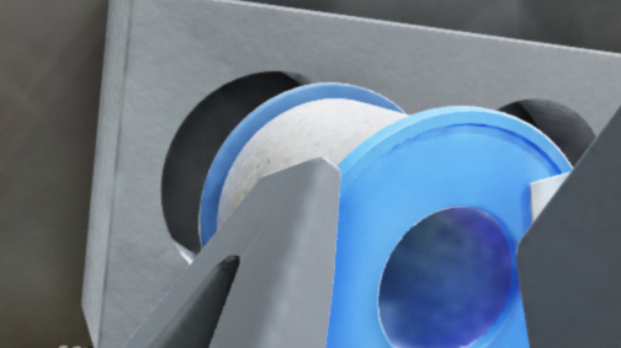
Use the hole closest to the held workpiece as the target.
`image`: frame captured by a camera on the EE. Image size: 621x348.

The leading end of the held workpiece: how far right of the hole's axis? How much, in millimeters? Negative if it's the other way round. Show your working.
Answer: Leading end at (322, 210), hole at (273, 184)
Gap along the axis ≈ 37.3 mm
Pushed straight in, it lands at (258, 170)
Its miss has a component of 15.0 px left
Scale that way ≈ 4.15 px/mm
Offset = 15.0 / 4.15 = 3.6 mm
So: -3.6

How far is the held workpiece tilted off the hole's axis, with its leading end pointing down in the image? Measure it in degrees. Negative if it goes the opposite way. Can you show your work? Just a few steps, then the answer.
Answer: Leading end at (322, 210)
30 mm back along its center line: (408, 261)
If it were straight, that would be at (401, 259)
The difference has a component of 3.0 px down in the image
At about 6.49 px/mm, that's 3.0 / 6.49 = 0.5 mm
Its rear end leans asin(0.5 / 30) = 1° that way, so its leading end points up in the image
So: -1

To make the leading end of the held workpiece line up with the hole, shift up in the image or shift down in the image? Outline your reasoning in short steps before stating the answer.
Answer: Leading end at (322, 210), hole at (273, 184)
Gap along the axis ≈ 37.3 mm
Pushed straight in, it lands at (258, 170)
Its miss has a component of 14.9 px up in the image
Scale that way ≈ 4.26 px/mm
Offset = 14.9 / 4.26 = 3.5 mm
So: Down

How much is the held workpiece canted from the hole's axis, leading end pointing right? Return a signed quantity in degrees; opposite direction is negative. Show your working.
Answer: Leading end at (322, 210)
30 mm back along its center line: (408, 261)
If it were straight, that would be at (401, 259)
The difference has a component of 7.0 px right
At about 6.04 px/mm, that's 7.0 / 6.04 = 1.2 mm
Its rear end leans asin(1.2 / 30) = 2° that way, so its leading end points left
So: -2

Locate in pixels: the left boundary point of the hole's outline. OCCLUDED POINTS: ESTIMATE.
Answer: (160, 193)

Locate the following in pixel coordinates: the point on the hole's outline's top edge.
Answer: (273, 71)

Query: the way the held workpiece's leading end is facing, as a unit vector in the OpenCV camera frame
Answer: [-0.39, -0.17, 0.91]

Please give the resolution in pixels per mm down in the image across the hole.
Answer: 4.2
